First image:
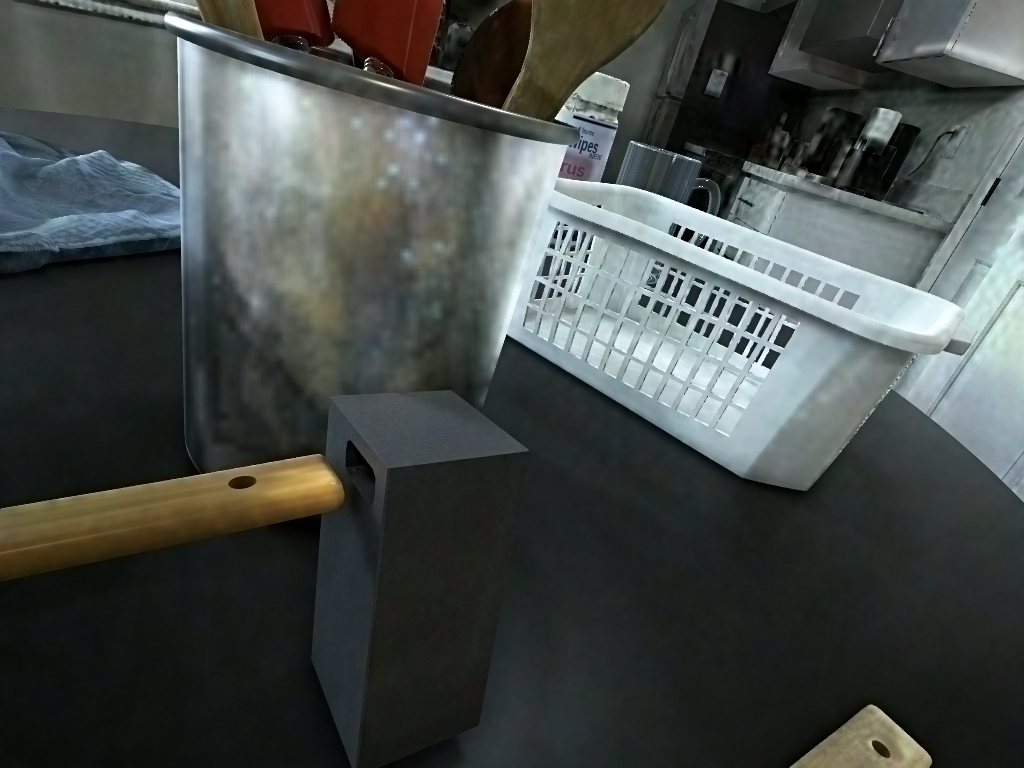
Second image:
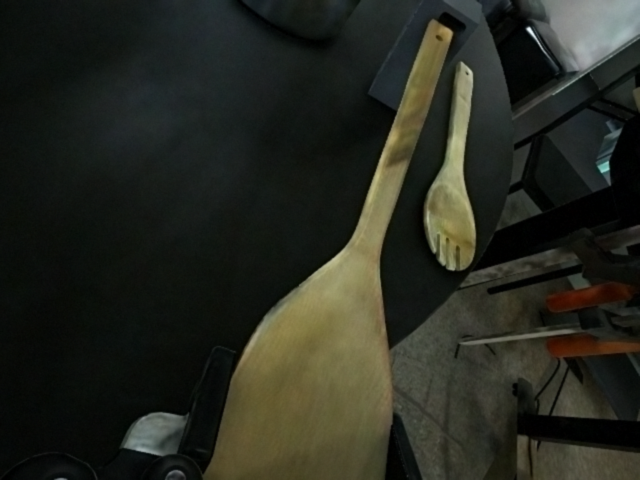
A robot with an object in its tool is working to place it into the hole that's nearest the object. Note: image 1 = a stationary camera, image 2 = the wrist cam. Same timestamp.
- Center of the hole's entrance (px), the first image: (359, 472)
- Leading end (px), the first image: (334, 479)
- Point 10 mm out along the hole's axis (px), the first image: (315, 477)
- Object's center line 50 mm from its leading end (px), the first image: (74, 527)
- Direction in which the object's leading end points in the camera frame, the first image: [0.84, -0.10, 0.54]
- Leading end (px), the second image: (440, 28)
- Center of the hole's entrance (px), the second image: (451, 24)
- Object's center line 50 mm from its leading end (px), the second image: (427, 66)
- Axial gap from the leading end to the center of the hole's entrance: 4 mm
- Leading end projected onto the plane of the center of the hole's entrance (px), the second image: (441, 26)
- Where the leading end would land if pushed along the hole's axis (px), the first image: (350, 477)

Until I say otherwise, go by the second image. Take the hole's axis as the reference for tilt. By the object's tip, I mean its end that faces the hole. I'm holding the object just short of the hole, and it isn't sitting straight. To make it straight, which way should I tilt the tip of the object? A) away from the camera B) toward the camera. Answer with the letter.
A

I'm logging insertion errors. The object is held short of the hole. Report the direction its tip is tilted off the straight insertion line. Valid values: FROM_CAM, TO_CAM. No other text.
TO_CAM

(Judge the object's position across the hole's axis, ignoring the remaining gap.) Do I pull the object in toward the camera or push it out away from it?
Pull it in toward the camera, 2 mm.

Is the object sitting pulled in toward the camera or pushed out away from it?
Pushed out away from the camera, 2 mm.

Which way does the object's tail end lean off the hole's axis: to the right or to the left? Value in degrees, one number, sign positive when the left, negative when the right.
1

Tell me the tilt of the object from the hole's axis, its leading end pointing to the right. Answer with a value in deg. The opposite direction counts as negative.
1

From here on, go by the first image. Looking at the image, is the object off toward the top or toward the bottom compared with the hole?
It's off toward the bottom of the image.

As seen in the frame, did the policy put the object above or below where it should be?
Below
